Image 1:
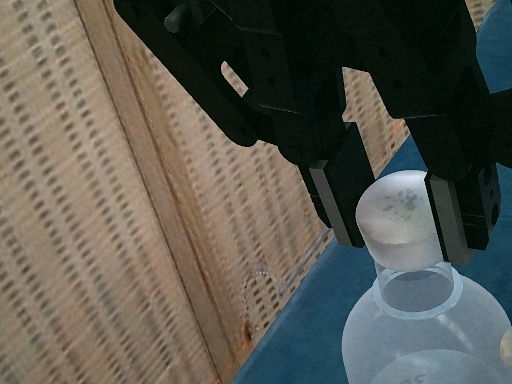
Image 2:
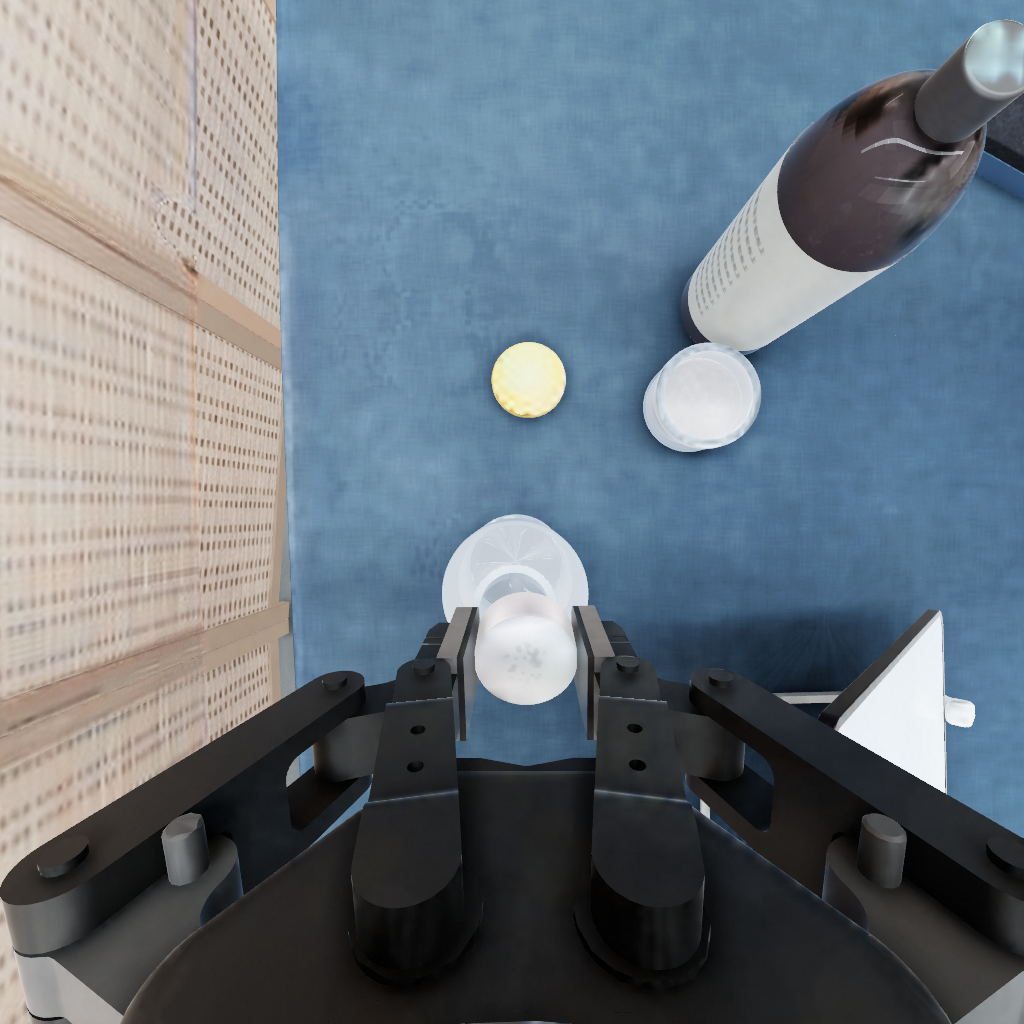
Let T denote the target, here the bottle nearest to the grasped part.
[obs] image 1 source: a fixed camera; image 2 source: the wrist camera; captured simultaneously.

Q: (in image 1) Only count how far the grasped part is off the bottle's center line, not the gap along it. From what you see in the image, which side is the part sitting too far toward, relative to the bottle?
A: The right

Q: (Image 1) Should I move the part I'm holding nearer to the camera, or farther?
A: I should move it farther.

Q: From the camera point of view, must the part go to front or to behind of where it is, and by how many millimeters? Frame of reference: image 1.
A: To behind, 4.7 mm

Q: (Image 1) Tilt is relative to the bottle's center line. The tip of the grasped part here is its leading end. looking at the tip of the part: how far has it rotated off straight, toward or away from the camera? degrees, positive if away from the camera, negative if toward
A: +13°

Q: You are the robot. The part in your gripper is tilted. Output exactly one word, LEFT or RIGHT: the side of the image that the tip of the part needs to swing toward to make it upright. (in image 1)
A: LEFT

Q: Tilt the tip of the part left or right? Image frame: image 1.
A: Left
